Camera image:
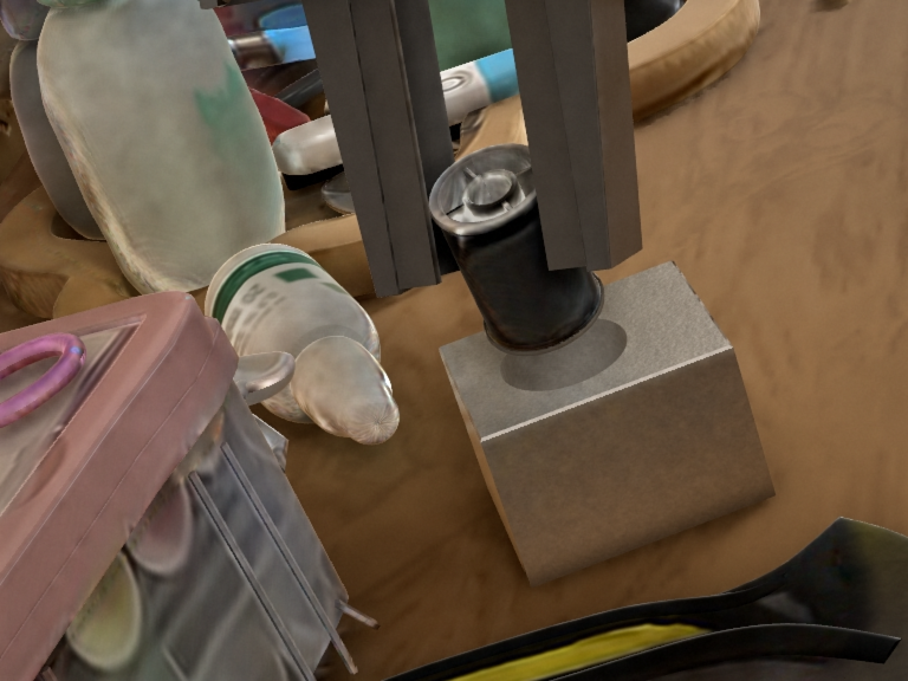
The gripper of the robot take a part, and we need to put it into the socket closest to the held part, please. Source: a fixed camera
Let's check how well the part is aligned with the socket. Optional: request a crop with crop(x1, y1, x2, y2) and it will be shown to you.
crop(340, 110, 740, 510)
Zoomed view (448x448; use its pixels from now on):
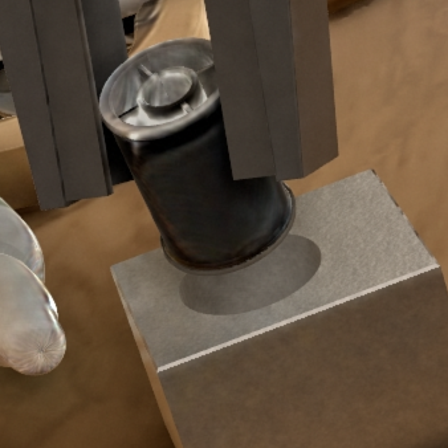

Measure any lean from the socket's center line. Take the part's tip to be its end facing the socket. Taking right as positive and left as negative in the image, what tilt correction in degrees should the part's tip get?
-5°

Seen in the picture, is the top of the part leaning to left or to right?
left

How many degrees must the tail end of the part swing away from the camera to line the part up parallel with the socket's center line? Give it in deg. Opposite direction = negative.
+12

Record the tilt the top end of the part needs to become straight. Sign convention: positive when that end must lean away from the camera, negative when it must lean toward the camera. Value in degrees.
12°
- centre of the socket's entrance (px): (249, 273)
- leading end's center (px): (228, 224)
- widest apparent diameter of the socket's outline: 147 px
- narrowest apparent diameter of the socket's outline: 71 px
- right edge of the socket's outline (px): (320, 250)
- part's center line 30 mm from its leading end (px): (172, 99)
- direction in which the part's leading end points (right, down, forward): [0.34, 0.70, 0.63]

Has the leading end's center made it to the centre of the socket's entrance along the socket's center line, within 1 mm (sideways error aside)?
no
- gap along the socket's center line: 10.8 mm
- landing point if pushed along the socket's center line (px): (245, 276)
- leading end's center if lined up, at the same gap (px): (233, 222)
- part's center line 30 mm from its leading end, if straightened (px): (180, 76)
